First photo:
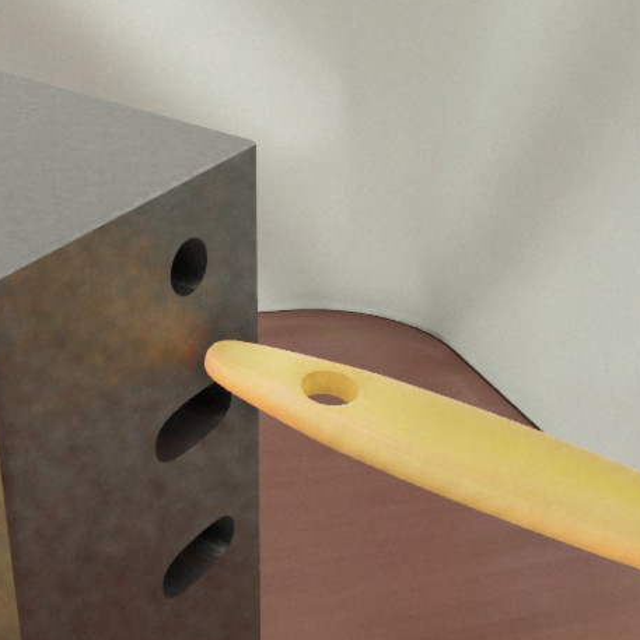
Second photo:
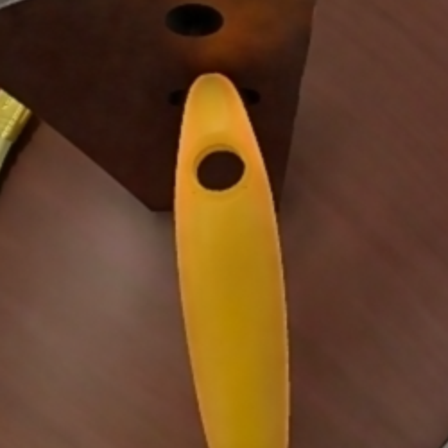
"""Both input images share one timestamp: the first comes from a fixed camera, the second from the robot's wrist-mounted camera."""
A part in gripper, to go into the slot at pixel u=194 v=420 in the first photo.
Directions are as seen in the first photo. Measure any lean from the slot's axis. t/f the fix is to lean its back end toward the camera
true

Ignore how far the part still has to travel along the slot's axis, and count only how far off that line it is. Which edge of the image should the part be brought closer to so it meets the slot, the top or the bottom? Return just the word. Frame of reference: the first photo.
bottom

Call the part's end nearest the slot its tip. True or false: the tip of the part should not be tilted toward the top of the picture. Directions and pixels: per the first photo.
True

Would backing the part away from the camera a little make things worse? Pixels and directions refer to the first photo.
No
